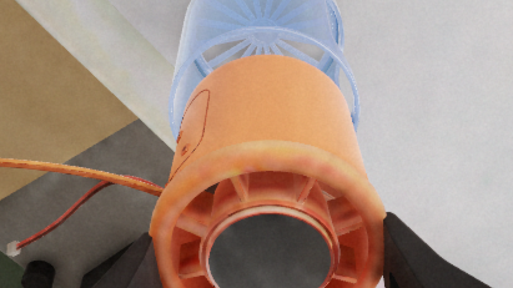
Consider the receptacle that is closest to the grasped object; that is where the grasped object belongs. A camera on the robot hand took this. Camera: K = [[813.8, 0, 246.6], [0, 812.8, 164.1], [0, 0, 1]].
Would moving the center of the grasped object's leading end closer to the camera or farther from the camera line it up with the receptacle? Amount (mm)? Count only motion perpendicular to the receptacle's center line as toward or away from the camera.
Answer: Closer, 4 mm
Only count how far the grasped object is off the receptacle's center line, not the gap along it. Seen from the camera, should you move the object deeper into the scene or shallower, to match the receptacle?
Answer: Shallower
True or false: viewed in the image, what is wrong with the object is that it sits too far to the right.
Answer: True
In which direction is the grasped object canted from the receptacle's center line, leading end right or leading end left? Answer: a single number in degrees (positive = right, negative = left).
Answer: 0
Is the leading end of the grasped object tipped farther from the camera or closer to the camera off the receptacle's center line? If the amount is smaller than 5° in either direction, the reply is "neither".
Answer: neither
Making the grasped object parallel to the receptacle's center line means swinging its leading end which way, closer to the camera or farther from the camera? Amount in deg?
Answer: Closer, 1°
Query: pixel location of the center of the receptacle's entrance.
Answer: [264, 114]
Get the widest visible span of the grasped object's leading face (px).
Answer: 169 px
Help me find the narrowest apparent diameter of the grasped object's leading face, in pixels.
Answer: 143 px
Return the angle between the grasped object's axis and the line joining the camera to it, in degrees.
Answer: 32°
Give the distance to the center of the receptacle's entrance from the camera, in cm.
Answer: 23.8 cm
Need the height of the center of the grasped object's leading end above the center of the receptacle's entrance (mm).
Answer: 2 mm
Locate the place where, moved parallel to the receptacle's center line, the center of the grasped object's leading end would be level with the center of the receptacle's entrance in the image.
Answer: [266, 126]
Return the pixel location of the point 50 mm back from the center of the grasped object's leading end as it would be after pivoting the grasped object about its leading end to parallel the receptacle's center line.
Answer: [268, 242]
